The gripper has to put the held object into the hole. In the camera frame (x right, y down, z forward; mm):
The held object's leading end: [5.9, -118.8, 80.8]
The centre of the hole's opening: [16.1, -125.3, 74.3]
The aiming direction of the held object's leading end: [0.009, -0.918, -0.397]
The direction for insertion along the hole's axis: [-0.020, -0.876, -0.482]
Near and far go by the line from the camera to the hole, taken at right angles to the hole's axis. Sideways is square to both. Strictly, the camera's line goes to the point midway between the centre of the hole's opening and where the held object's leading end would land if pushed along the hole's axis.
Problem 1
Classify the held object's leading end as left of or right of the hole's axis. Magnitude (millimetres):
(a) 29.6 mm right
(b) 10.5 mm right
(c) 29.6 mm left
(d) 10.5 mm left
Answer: d
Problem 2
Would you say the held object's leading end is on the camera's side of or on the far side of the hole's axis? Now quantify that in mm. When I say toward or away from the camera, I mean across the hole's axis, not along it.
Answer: 1.5 mm to the far side
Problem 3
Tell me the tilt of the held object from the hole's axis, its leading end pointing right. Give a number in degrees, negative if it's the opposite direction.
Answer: 1
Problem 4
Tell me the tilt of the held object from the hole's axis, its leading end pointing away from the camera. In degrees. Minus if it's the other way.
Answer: 6
